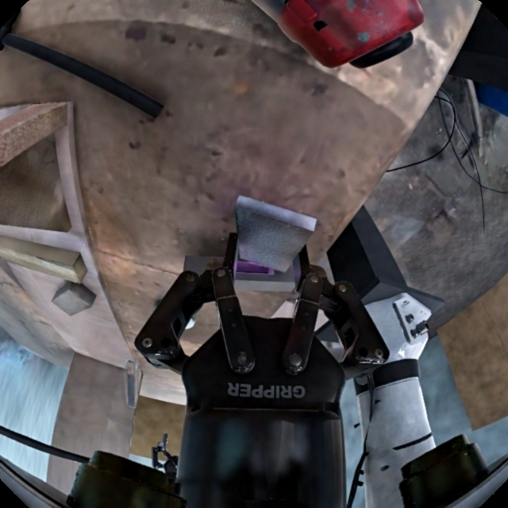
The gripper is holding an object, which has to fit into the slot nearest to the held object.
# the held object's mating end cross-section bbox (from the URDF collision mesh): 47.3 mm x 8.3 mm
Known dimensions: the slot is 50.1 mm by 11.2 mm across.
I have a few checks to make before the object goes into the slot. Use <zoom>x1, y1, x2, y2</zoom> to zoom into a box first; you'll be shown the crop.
<zoom>180, 160, 320, 300</zoom>
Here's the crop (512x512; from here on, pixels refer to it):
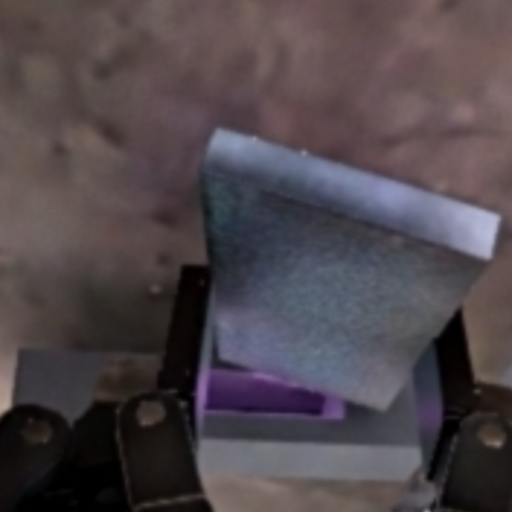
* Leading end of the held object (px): [305, 372]
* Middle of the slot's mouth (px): [242, 392]
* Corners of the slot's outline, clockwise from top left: [155, 369], [331, 378], [331, 415], [152, 407]
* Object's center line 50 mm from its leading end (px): [322, 313]
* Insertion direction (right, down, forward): [-0.03, 0.37, 0.93]

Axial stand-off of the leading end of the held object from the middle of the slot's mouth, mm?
Hard to tell from this far: probably 1 to 26 mm. A closer look would settle it.
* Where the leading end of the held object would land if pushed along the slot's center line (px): [303, 385]

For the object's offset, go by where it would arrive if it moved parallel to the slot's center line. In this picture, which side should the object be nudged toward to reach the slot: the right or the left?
It should be nudged toward the left.

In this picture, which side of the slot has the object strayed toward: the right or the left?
It has strayed toward the right.

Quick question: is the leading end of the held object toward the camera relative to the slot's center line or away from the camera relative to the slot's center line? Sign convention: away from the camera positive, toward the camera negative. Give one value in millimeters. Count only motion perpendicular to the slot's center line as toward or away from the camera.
+4.0

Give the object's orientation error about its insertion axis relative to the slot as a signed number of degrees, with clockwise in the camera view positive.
15°

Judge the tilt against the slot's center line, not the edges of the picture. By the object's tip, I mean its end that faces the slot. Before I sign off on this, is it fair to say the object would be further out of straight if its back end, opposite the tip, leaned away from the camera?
No

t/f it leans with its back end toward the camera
true
